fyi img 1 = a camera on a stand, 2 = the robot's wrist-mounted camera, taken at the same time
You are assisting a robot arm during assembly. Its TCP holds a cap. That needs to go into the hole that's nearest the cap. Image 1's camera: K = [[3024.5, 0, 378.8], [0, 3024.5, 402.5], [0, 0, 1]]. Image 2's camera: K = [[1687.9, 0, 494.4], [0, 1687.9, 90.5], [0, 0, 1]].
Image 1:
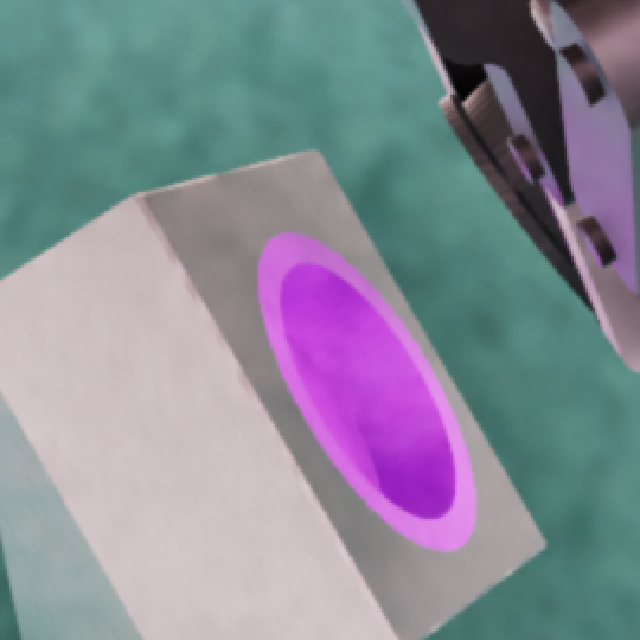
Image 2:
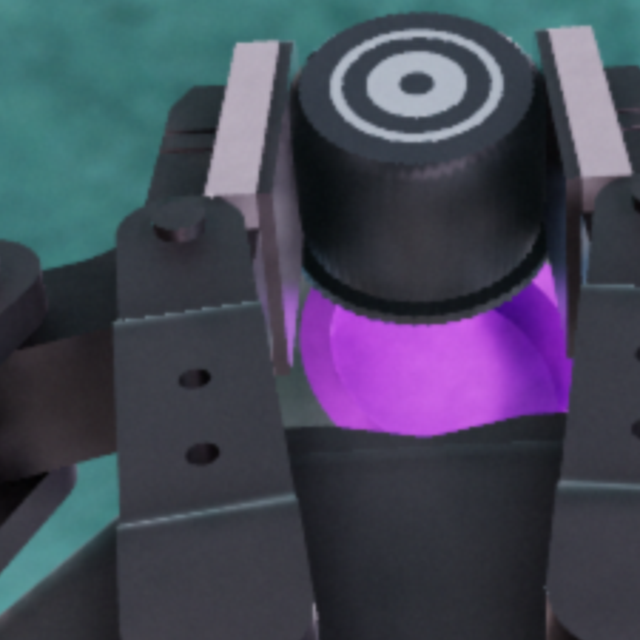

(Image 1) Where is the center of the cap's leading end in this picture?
(526, 214)
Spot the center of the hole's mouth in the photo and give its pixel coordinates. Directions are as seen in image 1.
(370, 390)
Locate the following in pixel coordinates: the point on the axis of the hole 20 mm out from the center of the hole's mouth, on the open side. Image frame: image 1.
(515, 303)
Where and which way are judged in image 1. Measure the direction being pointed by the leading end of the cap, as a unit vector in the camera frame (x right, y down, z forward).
[-0.79, 0.60, 0.15]
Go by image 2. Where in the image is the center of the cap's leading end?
(422, 225)
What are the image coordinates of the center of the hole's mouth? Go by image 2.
(455, 346)
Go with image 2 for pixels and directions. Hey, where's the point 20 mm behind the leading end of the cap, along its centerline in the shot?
(417, 97)
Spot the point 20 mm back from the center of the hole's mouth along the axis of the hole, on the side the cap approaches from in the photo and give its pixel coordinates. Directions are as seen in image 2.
(489, 254)
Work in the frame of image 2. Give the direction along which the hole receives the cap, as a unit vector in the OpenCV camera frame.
[-0.23, 0.67, 0.70]
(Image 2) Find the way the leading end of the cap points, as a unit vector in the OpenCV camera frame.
[0.00, 0.76, 0.65]
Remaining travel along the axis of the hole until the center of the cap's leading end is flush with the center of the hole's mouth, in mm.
25 mm
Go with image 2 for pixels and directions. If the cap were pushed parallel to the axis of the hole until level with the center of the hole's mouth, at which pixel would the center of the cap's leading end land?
(384, 343)
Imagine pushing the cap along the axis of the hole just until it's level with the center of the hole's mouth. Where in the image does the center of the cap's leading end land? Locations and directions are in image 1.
(349, 322)
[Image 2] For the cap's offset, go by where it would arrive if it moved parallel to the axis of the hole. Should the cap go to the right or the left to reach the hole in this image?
The right
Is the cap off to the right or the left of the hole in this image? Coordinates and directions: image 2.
The left
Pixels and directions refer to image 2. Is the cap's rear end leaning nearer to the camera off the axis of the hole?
no
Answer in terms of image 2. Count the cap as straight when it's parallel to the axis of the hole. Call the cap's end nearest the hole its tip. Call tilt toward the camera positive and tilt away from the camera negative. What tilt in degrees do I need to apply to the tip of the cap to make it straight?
-2°
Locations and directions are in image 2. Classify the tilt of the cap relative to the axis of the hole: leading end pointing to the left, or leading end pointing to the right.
right
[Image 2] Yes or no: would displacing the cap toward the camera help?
No
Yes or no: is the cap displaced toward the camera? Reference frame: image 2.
Yes
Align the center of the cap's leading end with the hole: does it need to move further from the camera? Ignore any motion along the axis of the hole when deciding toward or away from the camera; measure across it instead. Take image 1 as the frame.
no
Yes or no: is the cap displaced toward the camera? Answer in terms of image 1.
No
